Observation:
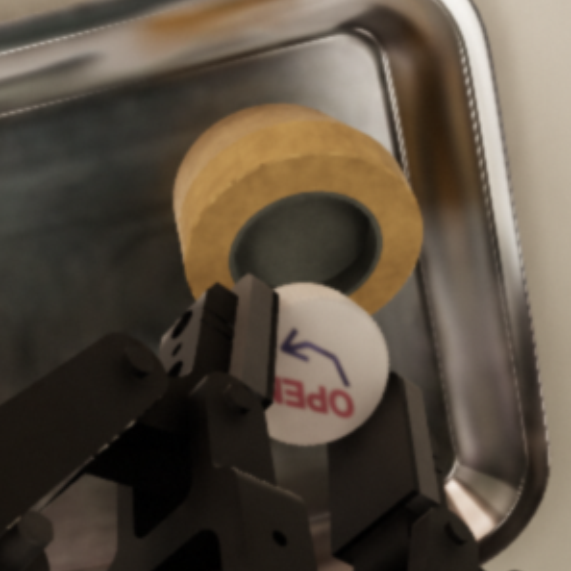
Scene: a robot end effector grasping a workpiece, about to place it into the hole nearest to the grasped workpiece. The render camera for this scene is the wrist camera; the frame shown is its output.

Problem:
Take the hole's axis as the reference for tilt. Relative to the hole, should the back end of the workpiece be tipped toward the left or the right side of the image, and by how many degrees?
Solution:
Toward the left side, 11.3 degrees

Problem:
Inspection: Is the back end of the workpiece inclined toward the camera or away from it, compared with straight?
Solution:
The back end is inclined 25.9° toward the camera.

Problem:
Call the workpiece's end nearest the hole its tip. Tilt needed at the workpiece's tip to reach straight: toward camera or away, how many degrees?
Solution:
Toward, 25.9°

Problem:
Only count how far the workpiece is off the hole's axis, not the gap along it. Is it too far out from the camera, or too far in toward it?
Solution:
Too far in toward the camera, 3.3 mm.

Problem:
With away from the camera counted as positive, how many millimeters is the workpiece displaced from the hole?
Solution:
-3.3 mm

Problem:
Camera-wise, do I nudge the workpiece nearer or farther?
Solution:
farther

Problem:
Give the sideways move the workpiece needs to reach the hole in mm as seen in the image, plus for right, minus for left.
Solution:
+8.1 mm
